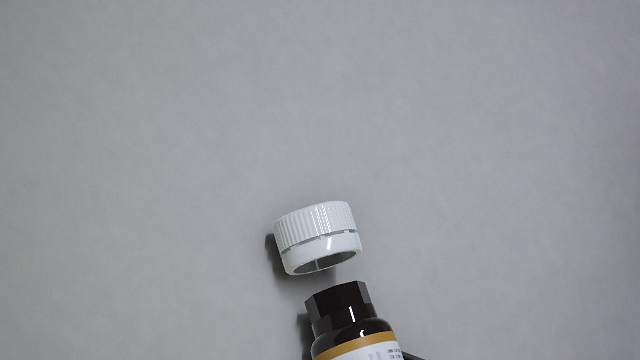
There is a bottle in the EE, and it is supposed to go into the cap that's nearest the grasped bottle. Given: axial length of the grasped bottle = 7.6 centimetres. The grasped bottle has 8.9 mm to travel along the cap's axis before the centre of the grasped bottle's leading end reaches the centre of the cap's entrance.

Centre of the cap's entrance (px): (324, 262)
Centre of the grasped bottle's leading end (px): (334, 291)
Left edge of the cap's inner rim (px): (292, 272)
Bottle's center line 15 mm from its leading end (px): (351, 341)
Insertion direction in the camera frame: [-0.29, -0.93, 0.20]
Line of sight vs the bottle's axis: 79 degrees
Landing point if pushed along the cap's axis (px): (325, 262)
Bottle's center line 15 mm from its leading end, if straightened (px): (350, 342)
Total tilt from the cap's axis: 2 degrees
